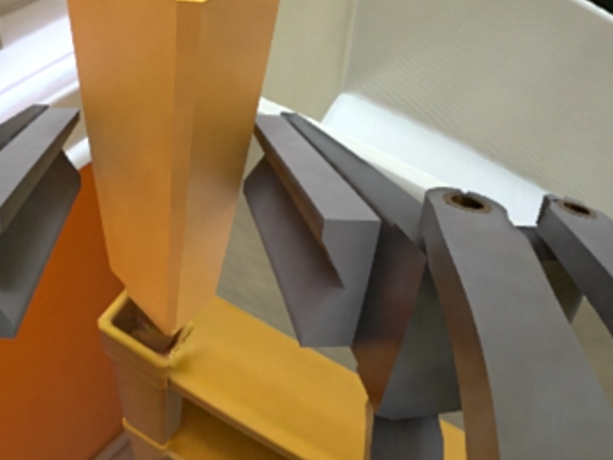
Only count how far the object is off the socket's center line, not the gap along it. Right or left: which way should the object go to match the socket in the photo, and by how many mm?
Left, 7 mm
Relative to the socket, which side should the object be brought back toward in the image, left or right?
Left
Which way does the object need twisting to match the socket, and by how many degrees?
Counterclockwise, 14°
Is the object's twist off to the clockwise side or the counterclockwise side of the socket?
clockwise
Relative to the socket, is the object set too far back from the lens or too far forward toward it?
Too far forward toward the lens, 4 mm.
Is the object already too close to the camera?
Yes
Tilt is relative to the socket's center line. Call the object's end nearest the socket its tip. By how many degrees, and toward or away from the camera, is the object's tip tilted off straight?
7 degrees, away from the camera.
